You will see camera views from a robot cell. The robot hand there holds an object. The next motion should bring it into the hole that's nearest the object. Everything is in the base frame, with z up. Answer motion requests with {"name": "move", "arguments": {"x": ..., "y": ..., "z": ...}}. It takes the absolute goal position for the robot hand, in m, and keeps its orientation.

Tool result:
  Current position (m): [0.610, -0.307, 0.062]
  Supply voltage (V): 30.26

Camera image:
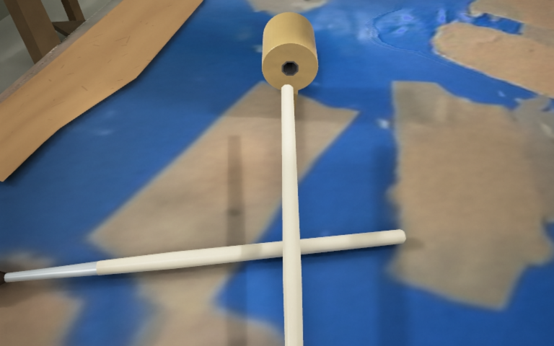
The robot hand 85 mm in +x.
{"name": "move", "arguments": {"x": 0.695, "y": -0.307, "z": 0.062}}
